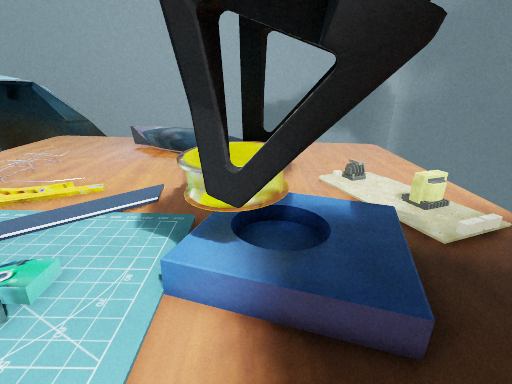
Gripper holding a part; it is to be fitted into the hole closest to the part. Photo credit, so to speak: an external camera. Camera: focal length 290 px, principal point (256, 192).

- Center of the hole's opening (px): (280, 224)
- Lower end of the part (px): (236, 188)
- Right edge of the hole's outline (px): (330, 226)
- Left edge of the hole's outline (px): (230, 222)
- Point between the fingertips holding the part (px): (242, 176)
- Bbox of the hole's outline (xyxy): [230, 204, 330, 250]
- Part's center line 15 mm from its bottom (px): (234, 157)
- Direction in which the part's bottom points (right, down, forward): [0.04, 0.92, 0.39]
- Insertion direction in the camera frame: [-0.03, 0.94, 0.35]
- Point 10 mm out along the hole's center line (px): (281, 206)
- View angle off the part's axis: 68°
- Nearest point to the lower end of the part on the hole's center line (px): (282, 185)
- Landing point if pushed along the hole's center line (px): (236, 228)
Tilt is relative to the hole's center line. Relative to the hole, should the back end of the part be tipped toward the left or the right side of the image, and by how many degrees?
Toward the right side, 4 degrees
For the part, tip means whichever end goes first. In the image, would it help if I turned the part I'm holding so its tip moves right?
No
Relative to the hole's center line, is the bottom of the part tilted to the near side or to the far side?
Far side
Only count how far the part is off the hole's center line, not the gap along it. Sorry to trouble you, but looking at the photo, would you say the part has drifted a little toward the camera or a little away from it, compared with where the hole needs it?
toward
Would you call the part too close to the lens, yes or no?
Yes
